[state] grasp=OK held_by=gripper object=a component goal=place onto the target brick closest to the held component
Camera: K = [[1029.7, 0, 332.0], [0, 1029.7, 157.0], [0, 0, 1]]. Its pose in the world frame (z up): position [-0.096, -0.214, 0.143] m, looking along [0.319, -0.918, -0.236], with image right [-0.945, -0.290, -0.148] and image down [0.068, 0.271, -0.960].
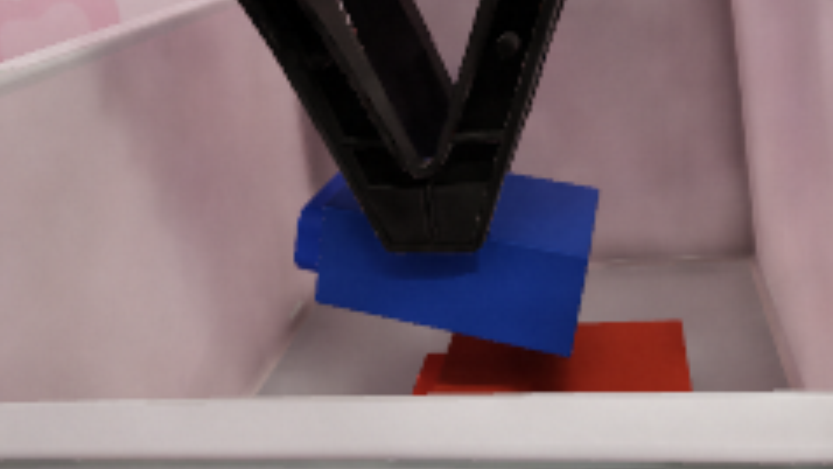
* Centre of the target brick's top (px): x=560, y=364
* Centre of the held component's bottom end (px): x=457, y=288
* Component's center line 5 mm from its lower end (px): x=461, y=260
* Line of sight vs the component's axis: 65.8°
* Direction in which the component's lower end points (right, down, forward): [-0.09, 0.95, 0.31]
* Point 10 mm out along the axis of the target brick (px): x=554, y=306

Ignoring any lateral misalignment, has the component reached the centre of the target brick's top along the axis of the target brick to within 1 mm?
No
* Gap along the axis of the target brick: 13.0 mm
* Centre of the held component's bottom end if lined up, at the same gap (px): x=552, y=288
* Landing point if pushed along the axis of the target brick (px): x=466, y=362

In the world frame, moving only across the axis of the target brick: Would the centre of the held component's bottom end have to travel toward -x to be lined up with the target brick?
Yes

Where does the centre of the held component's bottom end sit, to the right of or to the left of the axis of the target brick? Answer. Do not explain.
Left

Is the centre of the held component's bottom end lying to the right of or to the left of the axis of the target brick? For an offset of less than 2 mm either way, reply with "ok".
Left

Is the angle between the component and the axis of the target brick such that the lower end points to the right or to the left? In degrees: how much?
Left, 14.3°

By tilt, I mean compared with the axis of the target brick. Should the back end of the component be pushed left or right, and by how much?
Left, 14.3°

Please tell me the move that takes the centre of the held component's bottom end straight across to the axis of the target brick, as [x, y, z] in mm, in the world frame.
[-15.1, 1.0, 0.0]

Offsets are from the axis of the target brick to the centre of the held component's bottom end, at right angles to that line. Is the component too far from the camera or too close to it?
Too far from the camera, by 3.7 mm.

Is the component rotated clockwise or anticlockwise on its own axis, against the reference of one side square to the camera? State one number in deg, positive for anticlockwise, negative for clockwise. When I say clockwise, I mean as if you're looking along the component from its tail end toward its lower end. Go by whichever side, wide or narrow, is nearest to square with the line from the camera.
-6.7

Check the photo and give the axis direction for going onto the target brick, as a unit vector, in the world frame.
[0.00, 0.00, -1.00]
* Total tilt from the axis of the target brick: 14.5°
